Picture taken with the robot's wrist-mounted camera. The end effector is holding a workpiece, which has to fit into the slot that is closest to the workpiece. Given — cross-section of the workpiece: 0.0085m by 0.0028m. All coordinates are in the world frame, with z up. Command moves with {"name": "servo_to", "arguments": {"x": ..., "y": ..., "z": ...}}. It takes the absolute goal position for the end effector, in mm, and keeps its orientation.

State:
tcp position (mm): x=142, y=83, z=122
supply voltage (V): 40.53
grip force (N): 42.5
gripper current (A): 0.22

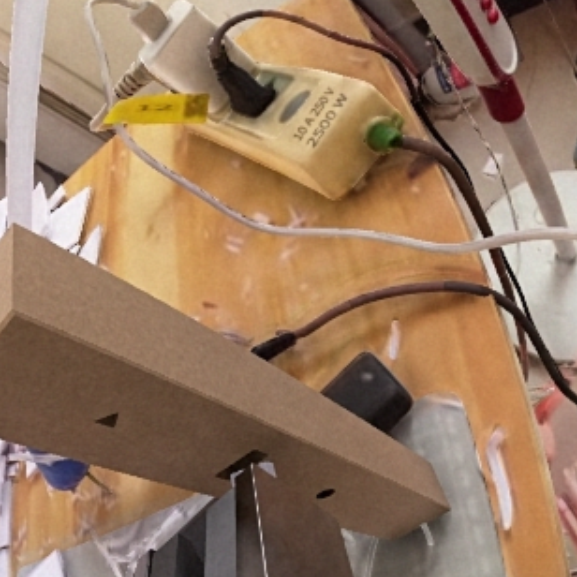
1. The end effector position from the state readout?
x=142, y=83, z=122
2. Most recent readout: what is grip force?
42.5 N
